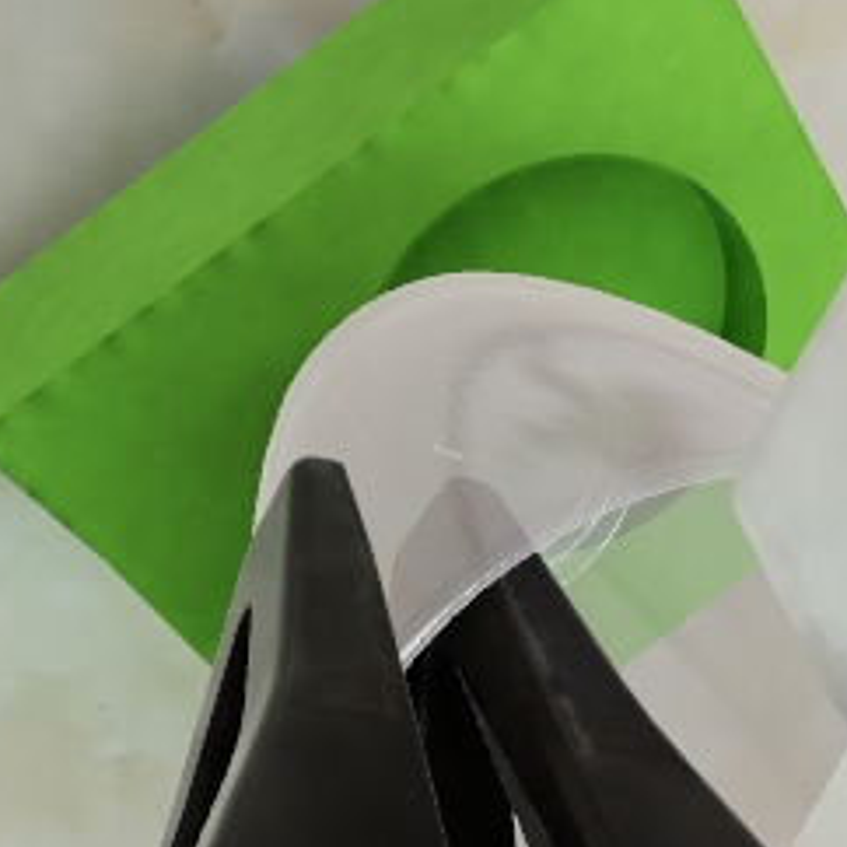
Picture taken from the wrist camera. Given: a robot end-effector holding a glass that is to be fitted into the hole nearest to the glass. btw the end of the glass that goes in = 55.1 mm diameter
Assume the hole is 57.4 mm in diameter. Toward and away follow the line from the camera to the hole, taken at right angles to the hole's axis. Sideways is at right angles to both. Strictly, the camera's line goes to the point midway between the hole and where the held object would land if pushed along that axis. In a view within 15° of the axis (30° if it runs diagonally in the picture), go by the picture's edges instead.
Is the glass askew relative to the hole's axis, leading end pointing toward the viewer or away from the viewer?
Away

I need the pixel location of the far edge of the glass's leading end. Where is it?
(554, 571)

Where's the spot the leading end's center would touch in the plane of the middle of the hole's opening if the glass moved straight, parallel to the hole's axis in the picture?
(442, 430)

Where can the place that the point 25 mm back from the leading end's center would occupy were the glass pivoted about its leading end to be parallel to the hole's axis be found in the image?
(522, 547)

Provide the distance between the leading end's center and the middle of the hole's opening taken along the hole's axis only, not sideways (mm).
5 mm

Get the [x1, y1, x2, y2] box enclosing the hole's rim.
[353, 155, 766, 558]

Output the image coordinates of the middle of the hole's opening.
(566, 367)

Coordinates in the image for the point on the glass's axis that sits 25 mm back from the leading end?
(515, 540)

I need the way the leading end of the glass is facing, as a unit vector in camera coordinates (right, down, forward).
[-0.28, -0.43, 0.86]

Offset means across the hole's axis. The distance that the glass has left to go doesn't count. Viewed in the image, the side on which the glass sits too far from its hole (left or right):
Left

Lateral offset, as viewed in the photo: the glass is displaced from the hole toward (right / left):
Left

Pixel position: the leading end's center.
(455, 449)
